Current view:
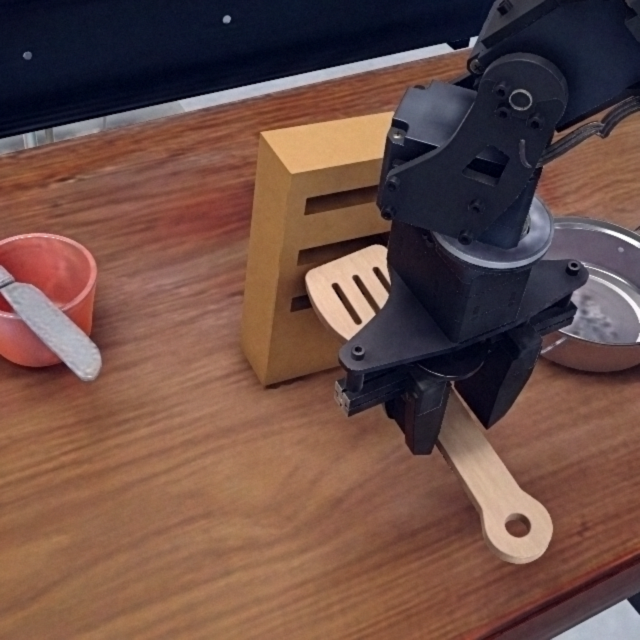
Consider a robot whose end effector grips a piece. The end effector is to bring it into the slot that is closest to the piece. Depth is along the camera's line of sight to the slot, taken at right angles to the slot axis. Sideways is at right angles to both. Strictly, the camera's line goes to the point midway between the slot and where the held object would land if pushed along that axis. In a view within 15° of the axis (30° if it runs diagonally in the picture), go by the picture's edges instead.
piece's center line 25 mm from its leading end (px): (367, 302)
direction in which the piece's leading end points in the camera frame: [-0.45, -0.73, 0.51]
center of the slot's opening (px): (344, 248)
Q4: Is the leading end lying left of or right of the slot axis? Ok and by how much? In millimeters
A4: 4.6 mm left
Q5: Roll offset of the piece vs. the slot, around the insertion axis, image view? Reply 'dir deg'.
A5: ccw 13
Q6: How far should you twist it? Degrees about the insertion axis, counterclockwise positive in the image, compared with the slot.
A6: -13
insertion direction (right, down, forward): [-0.44, -0.66, 0.61]
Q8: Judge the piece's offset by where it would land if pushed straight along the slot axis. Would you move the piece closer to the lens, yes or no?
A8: Yes
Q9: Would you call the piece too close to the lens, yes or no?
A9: No
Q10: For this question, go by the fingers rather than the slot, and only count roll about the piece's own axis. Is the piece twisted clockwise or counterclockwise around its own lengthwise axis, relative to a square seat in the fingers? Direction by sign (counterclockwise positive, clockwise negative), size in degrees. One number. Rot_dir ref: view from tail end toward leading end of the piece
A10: 7
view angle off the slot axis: 49°
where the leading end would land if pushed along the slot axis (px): (339, 260)
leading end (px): (341, 261)
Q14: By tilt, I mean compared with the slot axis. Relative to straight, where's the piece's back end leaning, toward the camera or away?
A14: It's leaning away from the camera.
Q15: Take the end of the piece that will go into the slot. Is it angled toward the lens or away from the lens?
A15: Toward the lens
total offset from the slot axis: 6.6 mm
